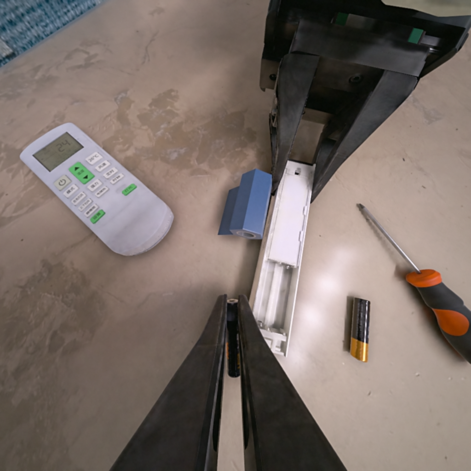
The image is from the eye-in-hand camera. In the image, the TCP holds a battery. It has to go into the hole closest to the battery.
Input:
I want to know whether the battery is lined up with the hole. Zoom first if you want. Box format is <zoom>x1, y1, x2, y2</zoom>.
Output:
<zoom>130, 190, 330, 390</zoom>
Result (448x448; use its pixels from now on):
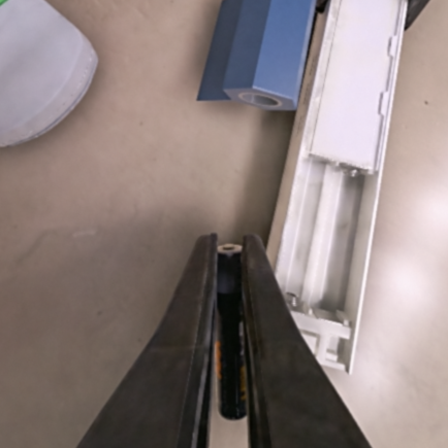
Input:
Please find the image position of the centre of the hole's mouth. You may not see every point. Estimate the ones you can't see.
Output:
(260, 100)
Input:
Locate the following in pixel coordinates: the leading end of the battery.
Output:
(228, 245)
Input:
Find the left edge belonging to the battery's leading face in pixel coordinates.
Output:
(212, 245)
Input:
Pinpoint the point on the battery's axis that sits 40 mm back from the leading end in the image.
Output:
(233, 391)
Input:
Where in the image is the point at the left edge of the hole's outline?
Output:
(241, 96)
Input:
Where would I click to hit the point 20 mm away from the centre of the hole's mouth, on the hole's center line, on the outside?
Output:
(247, 159)
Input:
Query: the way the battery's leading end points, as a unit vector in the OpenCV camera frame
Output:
[-0.04, -0.98, 0.20]
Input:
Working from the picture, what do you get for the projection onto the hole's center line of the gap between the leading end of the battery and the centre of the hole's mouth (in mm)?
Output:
47.2 mm
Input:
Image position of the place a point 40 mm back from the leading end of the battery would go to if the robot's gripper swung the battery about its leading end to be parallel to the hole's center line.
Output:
(198, 390)
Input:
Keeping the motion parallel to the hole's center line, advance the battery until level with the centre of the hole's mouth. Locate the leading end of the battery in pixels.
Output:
(258, 103)
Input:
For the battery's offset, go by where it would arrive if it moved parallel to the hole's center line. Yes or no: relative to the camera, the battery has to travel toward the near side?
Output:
Yes
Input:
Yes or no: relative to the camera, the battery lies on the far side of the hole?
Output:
Yes
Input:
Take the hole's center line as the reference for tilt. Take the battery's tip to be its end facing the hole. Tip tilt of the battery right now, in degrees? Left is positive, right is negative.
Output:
+15°
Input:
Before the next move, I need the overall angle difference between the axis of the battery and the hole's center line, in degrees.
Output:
15°
